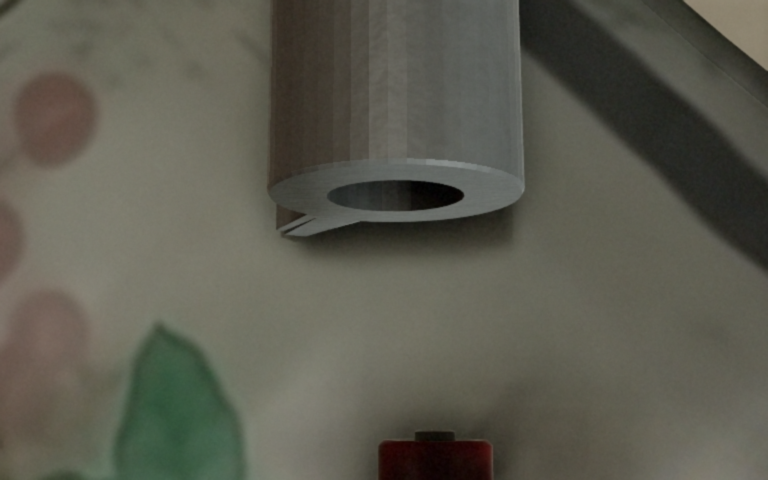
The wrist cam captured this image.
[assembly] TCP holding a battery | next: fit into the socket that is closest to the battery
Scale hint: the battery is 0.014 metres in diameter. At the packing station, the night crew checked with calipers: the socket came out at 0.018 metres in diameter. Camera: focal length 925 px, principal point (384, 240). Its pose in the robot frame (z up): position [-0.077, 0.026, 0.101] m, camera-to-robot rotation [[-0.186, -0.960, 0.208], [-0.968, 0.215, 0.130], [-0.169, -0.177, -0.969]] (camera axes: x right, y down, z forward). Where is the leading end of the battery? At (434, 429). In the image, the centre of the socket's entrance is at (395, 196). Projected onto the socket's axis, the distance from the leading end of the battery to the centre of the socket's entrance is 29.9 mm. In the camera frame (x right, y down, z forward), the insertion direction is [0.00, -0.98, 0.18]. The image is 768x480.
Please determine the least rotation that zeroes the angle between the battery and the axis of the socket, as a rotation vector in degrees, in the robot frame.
[0, 0, 0]
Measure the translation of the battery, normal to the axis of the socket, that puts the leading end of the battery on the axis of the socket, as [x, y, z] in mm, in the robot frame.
[0.9, 4.8, -1.1]
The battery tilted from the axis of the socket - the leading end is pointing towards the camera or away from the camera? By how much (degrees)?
0°
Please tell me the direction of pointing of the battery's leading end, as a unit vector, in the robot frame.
[0.98, -0.19, 0.00]
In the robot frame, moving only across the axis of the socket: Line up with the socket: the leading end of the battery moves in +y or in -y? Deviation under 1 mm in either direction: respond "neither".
+y
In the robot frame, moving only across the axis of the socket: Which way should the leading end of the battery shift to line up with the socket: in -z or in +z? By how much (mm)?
-z, 1 mm
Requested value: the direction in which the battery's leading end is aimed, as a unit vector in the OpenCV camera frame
[0.00, -0.98, 0.18]
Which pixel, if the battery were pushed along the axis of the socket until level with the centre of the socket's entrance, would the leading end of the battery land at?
(431, 193)
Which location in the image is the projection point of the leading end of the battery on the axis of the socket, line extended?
(396, 429)
